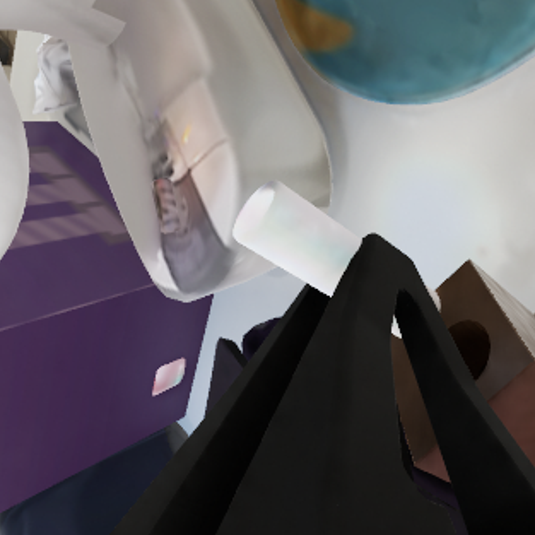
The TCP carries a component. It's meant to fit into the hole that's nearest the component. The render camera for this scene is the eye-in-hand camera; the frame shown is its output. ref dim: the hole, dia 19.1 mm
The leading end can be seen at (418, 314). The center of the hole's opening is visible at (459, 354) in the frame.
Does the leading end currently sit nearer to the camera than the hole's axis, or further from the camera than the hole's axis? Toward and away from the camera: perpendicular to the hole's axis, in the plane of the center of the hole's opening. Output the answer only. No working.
further

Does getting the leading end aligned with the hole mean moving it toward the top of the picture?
no

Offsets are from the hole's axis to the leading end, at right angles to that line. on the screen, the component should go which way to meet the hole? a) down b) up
a

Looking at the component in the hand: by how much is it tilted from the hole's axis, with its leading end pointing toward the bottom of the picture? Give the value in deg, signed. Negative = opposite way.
-2

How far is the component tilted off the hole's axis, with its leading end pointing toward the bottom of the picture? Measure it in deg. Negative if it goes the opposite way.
-2

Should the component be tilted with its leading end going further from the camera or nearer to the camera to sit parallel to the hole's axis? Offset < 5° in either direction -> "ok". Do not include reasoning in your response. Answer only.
ok

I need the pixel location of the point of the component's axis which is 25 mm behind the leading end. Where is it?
(347, 268)

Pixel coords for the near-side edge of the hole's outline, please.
(483, 371)

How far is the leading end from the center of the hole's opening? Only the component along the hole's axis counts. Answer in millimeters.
18.1 mm

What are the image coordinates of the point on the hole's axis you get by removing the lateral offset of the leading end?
(416, 324)

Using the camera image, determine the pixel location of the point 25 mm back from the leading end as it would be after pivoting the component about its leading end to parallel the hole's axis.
(348, 264)

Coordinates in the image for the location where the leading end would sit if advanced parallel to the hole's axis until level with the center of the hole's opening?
(461, 345)
